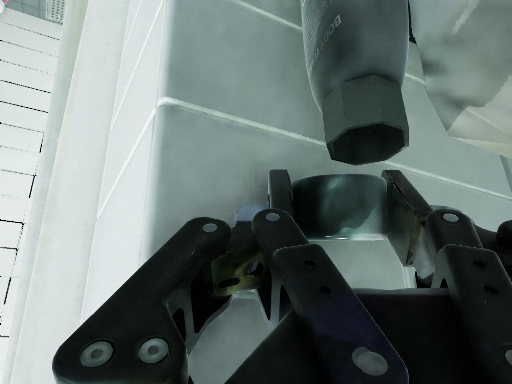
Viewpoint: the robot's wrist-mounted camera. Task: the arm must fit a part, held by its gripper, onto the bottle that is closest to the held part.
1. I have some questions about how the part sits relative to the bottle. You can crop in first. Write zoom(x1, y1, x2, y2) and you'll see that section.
zoom(220, 30, 450, 260)
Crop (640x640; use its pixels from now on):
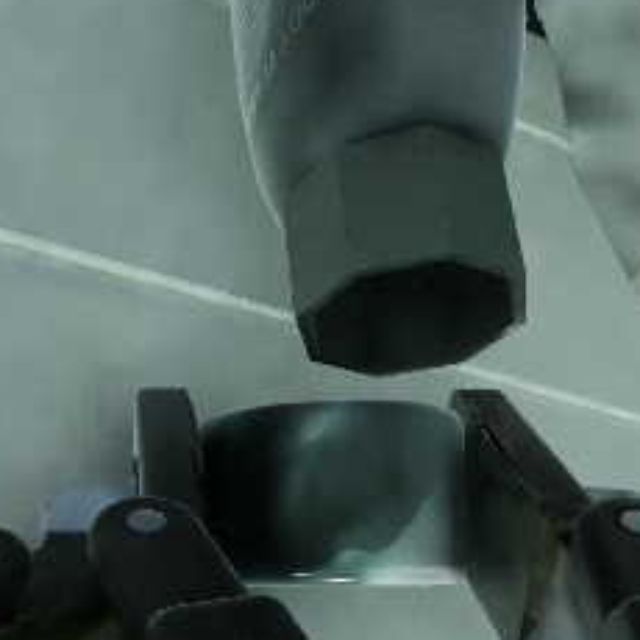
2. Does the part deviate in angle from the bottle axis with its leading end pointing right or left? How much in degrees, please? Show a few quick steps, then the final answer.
Leading end at (327, 416)
20 mm back along its center line: (331, 561)
If it were straight, that would be at (344, 552)
The difference has a component of 15.9 px left
At about 7.59 px/mm, that's 15.9 / 7.59 = 2.1 mm
Its rear end leans asin(2.1 / 20) = 6° that way, so its leading end points right
Final answer: right, 6°
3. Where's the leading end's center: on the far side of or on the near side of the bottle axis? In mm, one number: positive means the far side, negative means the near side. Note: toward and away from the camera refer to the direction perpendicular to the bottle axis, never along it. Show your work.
Leading end at (327, 416), bottle at (412, 321)
Gap along the axis ≈ 9.1 mm
Pushed straight on, it lands at (320, 359)
Its miss has a component of 23.3 px to the far side
Scale that way ≈ 3.53 px/mm
Offset = 23.3 / 3.53 = 6.6 mm
Final answer: 6.6
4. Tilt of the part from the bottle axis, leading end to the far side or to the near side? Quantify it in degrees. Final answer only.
near side, 18°
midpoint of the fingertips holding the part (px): (311, 442)
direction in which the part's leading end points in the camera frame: [-0.01, -0.99, 0.10]
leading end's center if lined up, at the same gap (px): (422, 380)
